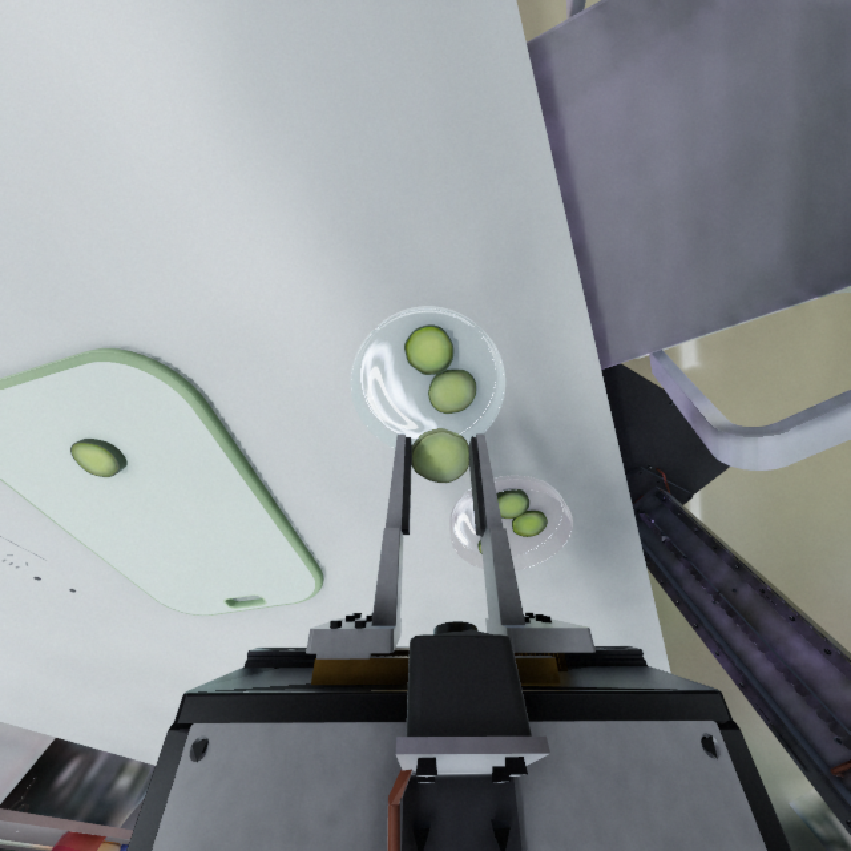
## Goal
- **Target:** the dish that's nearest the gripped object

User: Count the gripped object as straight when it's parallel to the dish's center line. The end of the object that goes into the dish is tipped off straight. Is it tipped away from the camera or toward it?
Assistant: away

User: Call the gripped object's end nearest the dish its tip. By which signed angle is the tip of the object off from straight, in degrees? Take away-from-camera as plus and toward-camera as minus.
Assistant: +10°

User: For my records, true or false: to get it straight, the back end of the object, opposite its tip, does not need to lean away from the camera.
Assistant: False

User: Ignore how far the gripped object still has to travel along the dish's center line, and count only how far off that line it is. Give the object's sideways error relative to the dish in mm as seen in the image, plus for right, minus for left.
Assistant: +5.4 mm

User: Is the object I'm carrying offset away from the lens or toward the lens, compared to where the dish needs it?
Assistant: It's offset away from the lens.

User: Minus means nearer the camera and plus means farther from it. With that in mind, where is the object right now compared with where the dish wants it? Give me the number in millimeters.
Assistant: +21.4 mm
